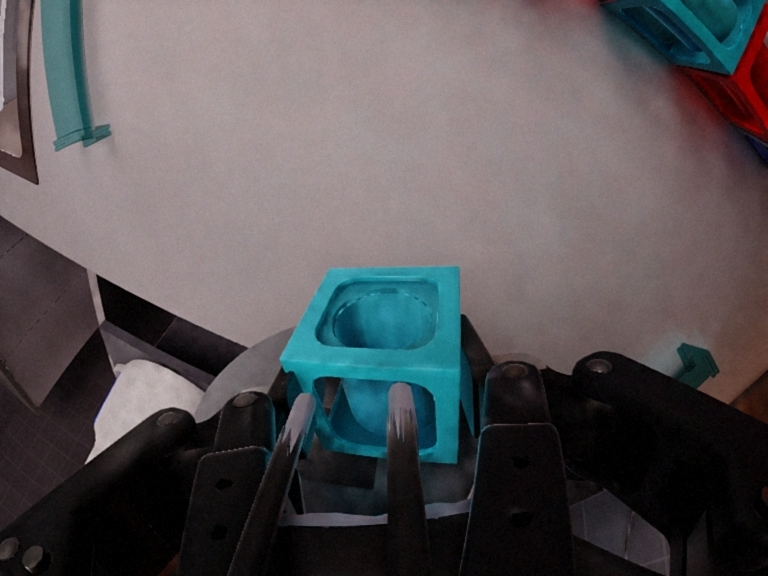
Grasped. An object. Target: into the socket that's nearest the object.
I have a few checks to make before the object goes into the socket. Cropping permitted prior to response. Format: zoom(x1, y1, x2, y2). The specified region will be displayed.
zoom(230, 116, 690, 576)
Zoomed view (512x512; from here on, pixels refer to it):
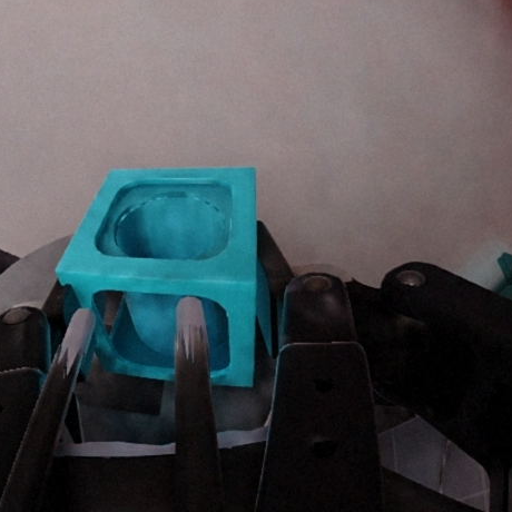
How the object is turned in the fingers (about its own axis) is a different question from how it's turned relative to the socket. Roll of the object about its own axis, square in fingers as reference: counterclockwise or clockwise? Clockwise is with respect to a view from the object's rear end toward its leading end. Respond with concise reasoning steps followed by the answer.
Across its leading end, its midline runs from [121, 318] to [255, 323]
Square in the fingers, that would run from [119, 329] to [254, 312]
So it's rolled about 12° clockwise
=> Clockwise
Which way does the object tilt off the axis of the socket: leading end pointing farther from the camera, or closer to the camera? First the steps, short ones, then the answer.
If it were straight, the object would be seen about 33° from end-on
It's seen about 38° from end-on
Its rear end leans 38 - 33 = 5° farther from the camera, so its leading end points closer to the camera
=> Closer
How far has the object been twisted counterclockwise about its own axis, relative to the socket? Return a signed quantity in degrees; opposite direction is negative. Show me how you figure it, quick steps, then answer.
Across its leading end, its midline runs from [121, 318] to [255, 323]
Matched to the socket, that would run from [120, 320] to [255, 321]
So it's rolled about 3° clockwise
=> -3
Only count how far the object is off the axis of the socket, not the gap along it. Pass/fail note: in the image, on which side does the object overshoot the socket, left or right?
Right
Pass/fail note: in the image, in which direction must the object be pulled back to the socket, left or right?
Left
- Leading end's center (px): [186, 322]
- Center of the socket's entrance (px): [100, 341]
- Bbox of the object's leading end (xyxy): [102, 270, 256, 387]
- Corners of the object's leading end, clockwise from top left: [137, 270], [256, 272], [253, 387], [102, 376]
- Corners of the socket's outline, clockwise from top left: [58, 283], [177, 288], [159, 415], [18, 395]
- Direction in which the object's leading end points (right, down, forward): [0.14, 0.83, 0.54]
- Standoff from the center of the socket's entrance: 2.8 mm
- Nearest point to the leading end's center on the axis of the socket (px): [98, 337]
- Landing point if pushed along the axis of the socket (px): [187, 326]
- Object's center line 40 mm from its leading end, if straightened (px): [171, 235]
